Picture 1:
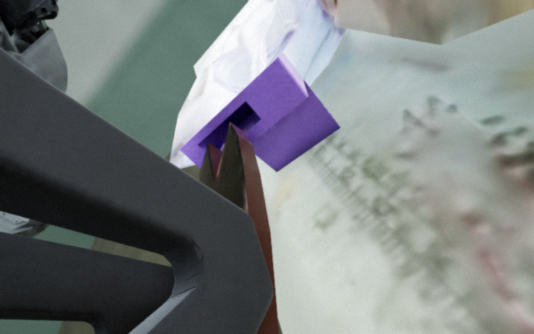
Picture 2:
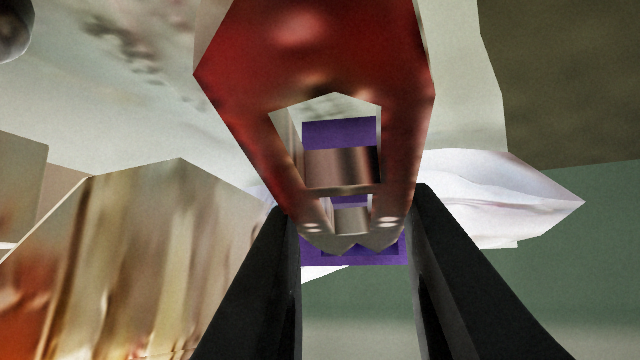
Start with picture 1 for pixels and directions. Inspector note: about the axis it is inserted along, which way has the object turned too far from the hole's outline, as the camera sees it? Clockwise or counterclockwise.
counterclockwise

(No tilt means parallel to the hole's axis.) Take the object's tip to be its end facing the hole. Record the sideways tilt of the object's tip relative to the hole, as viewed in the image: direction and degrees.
Left, 11°

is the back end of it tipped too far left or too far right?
right

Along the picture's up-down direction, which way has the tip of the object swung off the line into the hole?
Upward

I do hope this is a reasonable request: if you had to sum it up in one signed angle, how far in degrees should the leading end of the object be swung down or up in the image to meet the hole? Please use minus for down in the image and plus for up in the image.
-19°
